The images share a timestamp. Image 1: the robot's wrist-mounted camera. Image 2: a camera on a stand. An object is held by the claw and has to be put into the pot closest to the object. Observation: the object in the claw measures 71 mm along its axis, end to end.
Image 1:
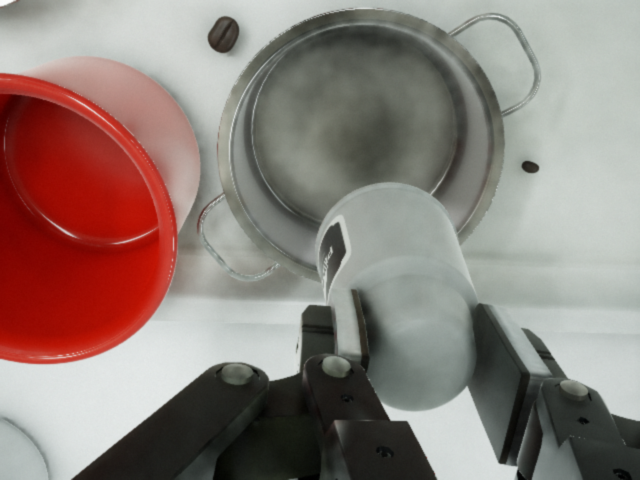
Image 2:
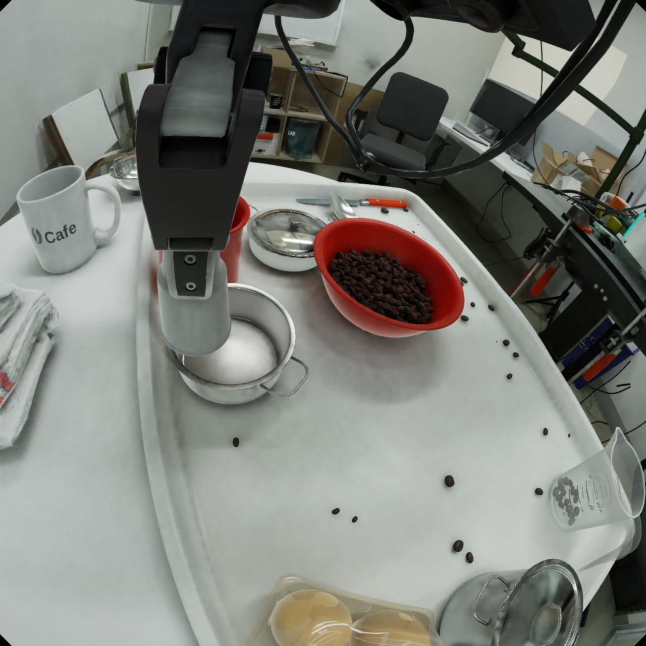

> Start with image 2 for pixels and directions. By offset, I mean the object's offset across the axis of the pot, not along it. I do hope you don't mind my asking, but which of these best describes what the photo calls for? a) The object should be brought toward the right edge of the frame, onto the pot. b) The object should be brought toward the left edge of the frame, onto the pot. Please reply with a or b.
a
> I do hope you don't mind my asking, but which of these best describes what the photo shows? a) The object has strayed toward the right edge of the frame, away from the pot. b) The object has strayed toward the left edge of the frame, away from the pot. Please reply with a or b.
b
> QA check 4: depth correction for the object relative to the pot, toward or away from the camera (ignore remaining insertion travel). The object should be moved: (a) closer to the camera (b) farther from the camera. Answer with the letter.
b
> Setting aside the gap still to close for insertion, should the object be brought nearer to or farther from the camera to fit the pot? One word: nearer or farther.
farther
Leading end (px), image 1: (386, 249)
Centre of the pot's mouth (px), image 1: (360, 159)
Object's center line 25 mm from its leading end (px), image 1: (395, 282)
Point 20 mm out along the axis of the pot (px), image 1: (364, 176)
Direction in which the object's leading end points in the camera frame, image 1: [-0.02, -0.38, 0.92]
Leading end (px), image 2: (196, 326)
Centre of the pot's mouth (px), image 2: (230, 329)
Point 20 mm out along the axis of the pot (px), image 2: (230, 311)
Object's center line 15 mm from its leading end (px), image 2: (194, 312)
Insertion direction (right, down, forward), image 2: [-0.24, 0.62, 0.74]
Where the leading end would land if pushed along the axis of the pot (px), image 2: (198, 343)
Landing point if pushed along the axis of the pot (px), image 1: (380, 227)
